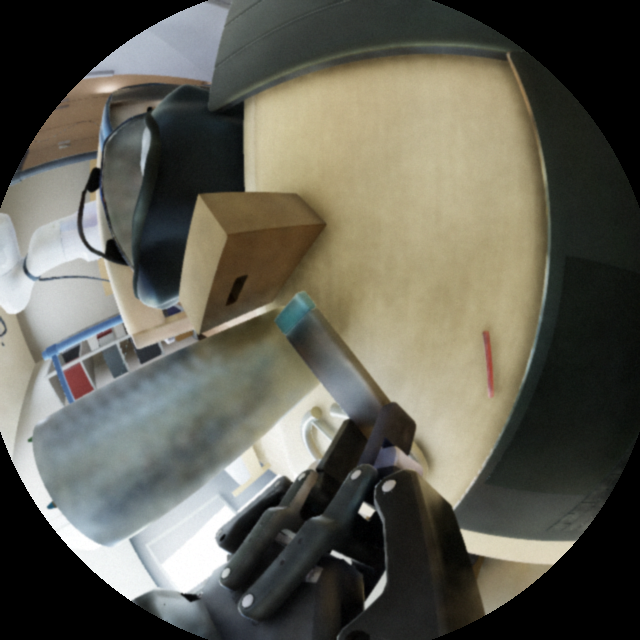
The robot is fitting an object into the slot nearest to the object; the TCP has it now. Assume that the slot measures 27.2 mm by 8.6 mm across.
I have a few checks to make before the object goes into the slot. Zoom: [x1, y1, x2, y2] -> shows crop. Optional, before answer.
[130, 160, 430, 460]
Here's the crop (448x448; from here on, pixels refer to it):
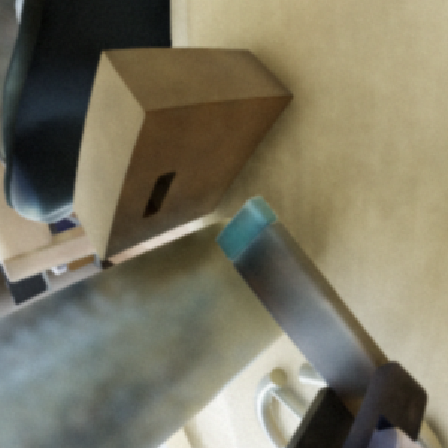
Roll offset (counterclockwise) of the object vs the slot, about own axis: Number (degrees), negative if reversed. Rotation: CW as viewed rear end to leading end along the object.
-6
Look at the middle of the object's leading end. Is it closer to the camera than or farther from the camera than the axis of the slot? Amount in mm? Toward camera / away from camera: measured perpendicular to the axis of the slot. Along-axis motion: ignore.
7.2 mm closer
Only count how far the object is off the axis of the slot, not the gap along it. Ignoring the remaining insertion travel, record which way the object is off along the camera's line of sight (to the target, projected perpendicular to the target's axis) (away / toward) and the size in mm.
Toward, 7.2 mm
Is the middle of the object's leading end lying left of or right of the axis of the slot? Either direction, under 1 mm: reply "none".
Right
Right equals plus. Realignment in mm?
-18.6 mm
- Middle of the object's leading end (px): [235, 217]
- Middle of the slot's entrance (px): [158, 196]
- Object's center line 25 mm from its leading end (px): [279, 274]
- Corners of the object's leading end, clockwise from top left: [248, 197], [261, 193], [225, 234], [212, 240]
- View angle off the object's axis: 76°
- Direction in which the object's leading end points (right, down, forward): [-0.61, -0.78, 0.11]
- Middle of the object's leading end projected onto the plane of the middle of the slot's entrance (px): [192, 160]
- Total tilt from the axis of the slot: 1°
